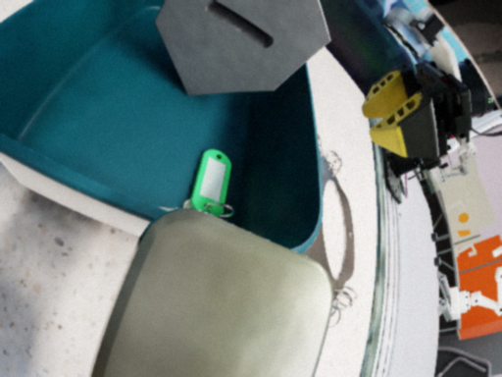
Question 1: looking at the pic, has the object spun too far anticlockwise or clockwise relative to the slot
anticlockwise
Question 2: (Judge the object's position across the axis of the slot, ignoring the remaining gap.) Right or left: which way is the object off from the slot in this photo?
It's off to the right.
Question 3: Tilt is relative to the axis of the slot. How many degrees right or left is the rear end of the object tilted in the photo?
11° left.
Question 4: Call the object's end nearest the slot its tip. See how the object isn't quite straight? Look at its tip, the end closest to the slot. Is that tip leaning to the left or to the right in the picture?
Right
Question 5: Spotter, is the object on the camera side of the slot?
Yes
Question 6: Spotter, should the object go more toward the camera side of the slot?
No
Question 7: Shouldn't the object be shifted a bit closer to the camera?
No
